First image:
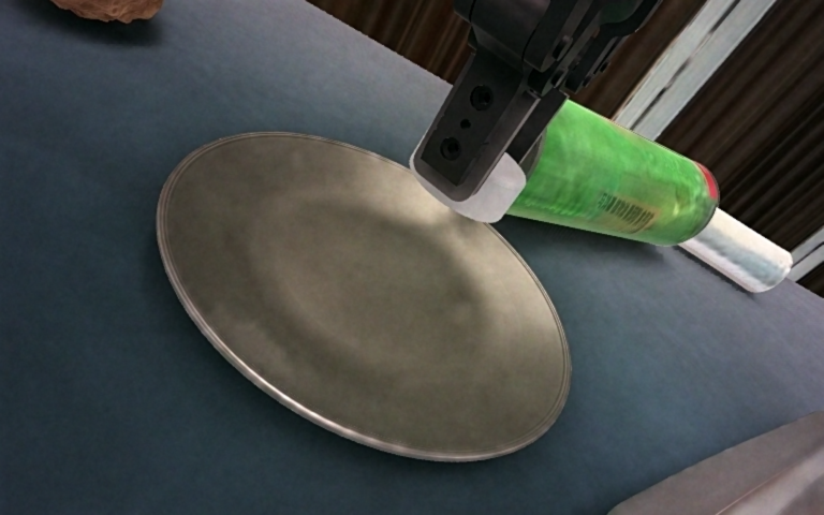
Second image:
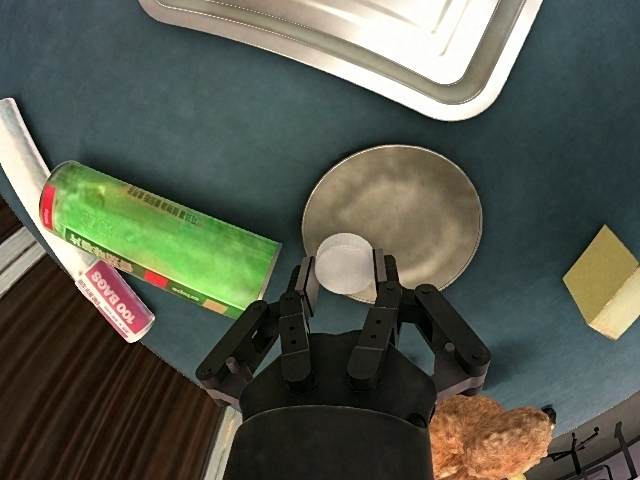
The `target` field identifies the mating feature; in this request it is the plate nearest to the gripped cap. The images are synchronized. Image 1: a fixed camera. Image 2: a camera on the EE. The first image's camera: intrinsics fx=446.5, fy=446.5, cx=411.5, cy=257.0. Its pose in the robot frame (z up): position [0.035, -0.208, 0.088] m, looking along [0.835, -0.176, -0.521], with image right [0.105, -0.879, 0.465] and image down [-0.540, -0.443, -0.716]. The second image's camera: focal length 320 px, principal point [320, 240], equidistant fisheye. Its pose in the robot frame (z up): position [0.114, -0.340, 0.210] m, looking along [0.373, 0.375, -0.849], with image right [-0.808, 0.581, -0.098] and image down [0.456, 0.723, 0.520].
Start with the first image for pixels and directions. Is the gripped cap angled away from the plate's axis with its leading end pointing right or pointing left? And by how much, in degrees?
1.2° left
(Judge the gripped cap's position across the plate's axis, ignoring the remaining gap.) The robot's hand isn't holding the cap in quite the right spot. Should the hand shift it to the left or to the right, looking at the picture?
It should shift it to the left.
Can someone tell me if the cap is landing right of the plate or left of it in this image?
It's landing right of it.
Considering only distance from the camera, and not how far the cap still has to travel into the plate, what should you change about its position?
Move it closer to the camera
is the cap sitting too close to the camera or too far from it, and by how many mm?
too far from the camera, 35.1 mm
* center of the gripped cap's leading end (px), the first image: [456, 187]
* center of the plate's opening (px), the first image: [396, 251]
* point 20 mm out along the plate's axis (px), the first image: [426, 202]
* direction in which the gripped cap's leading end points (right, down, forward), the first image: [-0.48, 0.71, 0.52]
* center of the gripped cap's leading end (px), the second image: [345, 257]
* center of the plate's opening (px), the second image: [394, 236]
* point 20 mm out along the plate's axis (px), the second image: [397, 252]
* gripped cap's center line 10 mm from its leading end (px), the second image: [344, 266]
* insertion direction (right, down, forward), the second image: [0.10, -0.52, 0.85]
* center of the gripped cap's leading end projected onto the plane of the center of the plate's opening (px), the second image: [346, 245]
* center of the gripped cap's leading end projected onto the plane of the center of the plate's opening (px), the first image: [435, 219]
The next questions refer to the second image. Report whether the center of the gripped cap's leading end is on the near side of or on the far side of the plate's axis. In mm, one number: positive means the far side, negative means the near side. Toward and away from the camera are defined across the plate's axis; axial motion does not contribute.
5.0
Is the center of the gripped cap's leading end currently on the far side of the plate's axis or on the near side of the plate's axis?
far side
